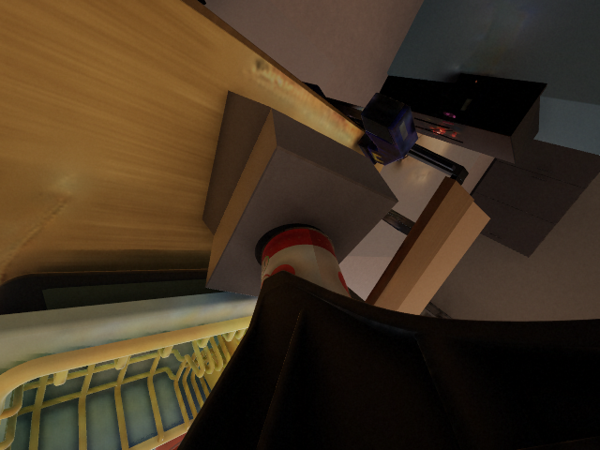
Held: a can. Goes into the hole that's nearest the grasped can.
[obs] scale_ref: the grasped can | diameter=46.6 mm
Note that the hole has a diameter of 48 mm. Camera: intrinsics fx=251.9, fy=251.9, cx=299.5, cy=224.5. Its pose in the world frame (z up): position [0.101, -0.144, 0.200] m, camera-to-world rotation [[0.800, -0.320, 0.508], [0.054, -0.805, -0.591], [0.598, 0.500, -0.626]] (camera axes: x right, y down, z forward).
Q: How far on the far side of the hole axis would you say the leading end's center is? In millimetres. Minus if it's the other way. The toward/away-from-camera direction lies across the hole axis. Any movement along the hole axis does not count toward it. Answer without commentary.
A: 1

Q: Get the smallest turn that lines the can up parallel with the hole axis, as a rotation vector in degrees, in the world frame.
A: [8, 1, 5]

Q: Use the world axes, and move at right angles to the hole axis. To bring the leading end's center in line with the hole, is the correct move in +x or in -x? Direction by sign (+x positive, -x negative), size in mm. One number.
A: -2

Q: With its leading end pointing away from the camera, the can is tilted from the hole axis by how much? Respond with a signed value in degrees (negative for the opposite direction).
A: 9

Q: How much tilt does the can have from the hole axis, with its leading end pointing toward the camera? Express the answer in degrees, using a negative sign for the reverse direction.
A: -9

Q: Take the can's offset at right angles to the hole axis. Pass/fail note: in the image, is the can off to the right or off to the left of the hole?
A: Off to the right
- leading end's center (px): (298, 257)
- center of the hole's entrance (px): (292, 251)
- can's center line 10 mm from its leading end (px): (300, 268)
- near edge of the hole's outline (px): (288, 224)
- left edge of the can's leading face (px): (261, 263)
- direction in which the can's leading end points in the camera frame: [-0.12, -0.54, 0.83]
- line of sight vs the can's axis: 41°
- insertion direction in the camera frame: [-0.13, -0.67, 0.73]
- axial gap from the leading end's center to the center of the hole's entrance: 5 mm
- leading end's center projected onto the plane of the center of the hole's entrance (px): (297, 251)
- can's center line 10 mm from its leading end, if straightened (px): (300, 270)
